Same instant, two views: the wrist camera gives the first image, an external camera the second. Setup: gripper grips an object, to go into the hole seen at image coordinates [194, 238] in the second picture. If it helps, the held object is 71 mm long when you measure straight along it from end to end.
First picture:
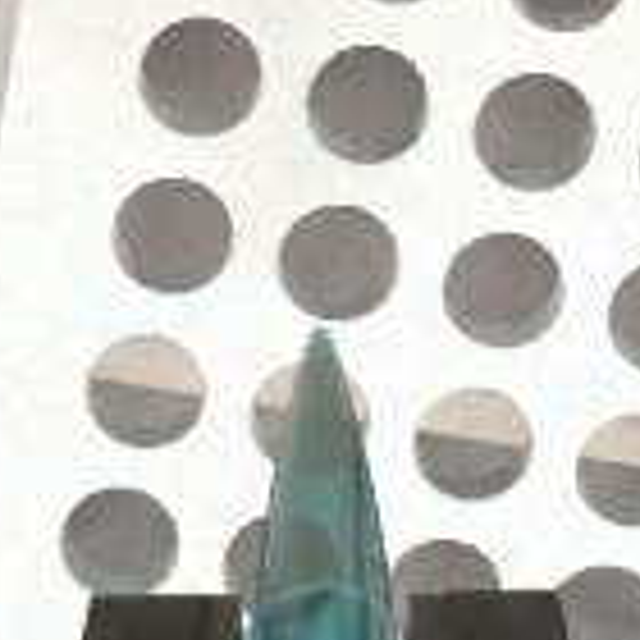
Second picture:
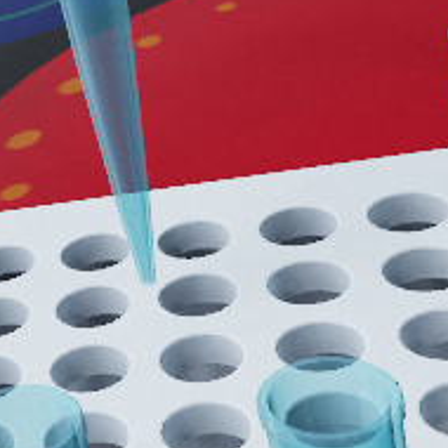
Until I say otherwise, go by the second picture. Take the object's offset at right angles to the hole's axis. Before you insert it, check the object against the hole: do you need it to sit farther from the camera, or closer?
Farther
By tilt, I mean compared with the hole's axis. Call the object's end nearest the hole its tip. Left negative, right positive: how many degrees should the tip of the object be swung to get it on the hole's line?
2°
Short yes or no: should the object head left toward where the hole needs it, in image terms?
No
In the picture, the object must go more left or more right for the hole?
More right
